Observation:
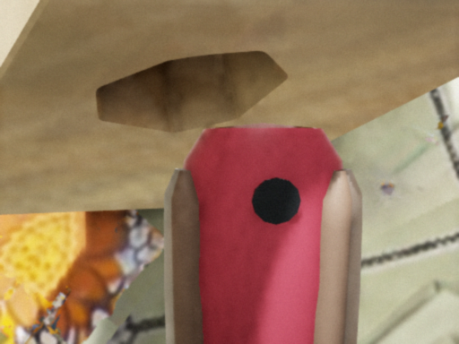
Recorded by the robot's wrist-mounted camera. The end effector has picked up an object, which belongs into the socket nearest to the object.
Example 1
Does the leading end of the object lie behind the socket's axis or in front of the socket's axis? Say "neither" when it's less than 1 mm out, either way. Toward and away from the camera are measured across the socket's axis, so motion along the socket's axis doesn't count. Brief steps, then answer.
Leading end at (263, 122), socket at (191, 96)
Gap along the axis ≈ 13.3 mm
Pushed straight in, it lands at (245, 44)
Its miss has a component of 39.4 px toward the viewer
Scale that way ≈ 2.51 px/mm
Offset = 39.4 / 2.51 = 15.7 mm
Answer: in front
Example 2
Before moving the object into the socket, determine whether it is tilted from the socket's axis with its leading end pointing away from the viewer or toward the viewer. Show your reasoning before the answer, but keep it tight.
If it were straight, the object would be seen about 71° from end-on
It's seen about 88° from end-on
Its rear end leans 88 - 71 = 17° away from the viewer, so its leading end points toward the viewer
Answer: toward
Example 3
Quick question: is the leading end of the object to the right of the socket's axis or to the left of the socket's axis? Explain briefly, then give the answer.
Leading end at (263, 122), socket at (191, 96)
Gap along the axis ≈ 13.3 mm
Pushed straight in, it lands at (245, 44)
Its miss has a component of 63.2 px to the right
Scale that way ≈ 5.84 px/mm
Offset = 63.2 / 5.84 = 10.8 mm
Answer: right
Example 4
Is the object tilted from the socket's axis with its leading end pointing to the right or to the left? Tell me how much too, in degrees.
right, 12°
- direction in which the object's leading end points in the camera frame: [0.01, -1.00, -0.05]
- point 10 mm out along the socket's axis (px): (201, 147)
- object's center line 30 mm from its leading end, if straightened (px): (308, 324)
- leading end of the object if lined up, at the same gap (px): (204, 164)
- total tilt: 21°
